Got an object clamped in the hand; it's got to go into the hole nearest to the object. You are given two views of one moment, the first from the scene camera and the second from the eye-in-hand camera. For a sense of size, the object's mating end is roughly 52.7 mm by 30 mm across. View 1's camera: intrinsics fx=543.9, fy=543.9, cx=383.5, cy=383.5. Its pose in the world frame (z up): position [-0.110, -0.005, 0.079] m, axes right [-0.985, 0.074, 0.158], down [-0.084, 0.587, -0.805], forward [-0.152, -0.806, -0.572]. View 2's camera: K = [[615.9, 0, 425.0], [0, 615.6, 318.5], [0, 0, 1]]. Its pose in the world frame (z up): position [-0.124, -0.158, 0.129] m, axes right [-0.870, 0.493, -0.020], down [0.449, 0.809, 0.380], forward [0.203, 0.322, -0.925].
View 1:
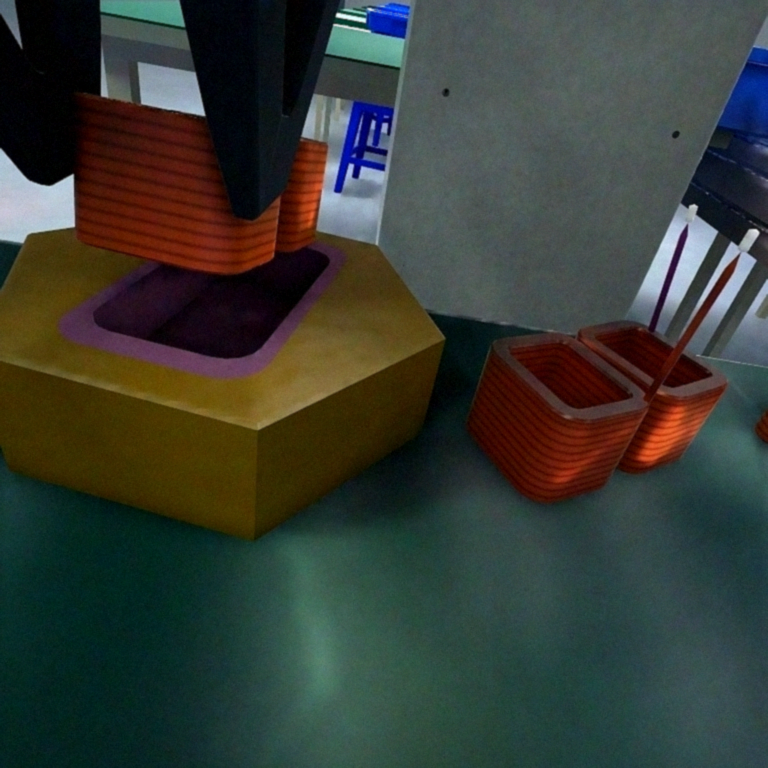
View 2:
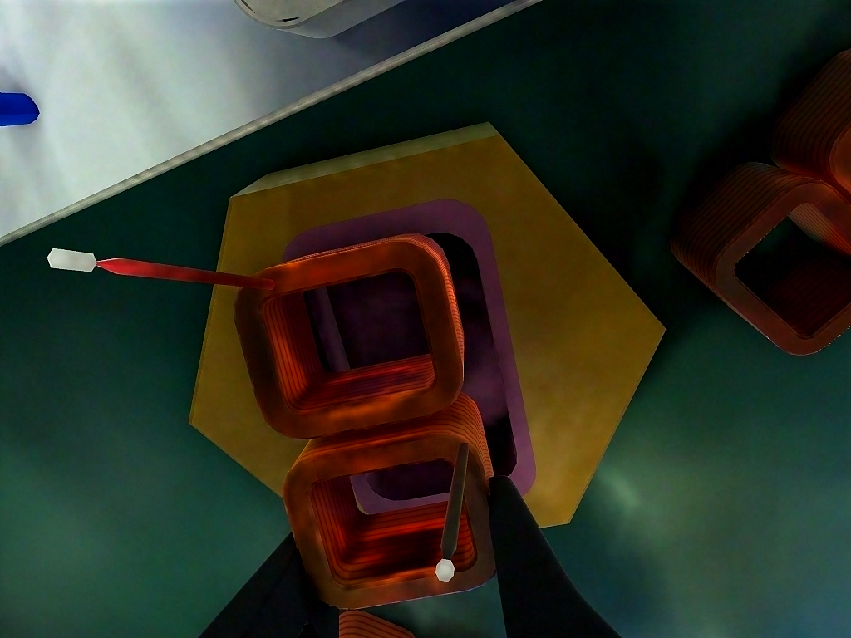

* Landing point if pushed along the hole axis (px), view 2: (392, 371)
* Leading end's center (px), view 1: (215, 240)

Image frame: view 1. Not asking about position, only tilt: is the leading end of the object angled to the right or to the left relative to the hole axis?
Left

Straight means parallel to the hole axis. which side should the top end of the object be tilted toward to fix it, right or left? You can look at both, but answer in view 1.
left
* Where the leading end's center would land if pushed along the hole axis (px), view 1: (216, 273)

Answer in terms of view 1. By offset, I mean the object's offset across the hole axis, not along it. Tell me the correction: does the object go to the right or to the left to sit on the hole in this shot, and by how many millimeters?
To the right, 2.6 millimeters

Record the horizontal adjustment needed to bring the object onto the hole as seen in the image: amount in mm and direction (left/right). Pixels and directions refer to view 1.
2.6 mm right
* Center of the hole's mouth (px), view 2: (417, 379)
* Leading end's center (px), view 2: (389, 390)

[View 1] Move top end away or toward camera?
toward
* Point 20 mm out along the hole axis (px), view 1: (228, 185)
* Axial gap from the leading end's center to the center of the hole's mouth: 7.4 mm

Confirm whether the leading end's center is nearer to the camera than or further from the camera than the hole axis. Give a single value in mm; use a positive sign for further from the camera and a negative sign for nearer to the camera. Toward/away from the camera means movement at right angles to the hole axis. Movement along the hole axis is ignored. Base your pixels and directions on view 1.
4.1

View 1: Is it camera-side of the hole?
No.
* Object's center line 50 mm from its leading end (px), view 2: (324, 543)
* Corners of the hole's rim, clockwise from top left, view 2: (296, 263), (469, 225), (522, 479), (374, 505)

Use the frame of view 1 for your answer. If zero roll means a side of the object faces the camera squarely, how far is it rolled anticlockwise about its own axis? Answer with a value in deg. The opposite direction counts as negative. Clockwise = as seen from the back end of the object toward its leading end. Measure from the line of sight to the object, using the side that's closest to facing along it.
-25
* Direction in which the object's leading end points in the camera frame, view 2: [0.07, -0.18, 0.98]
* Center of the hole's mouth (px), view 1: (229, 282)
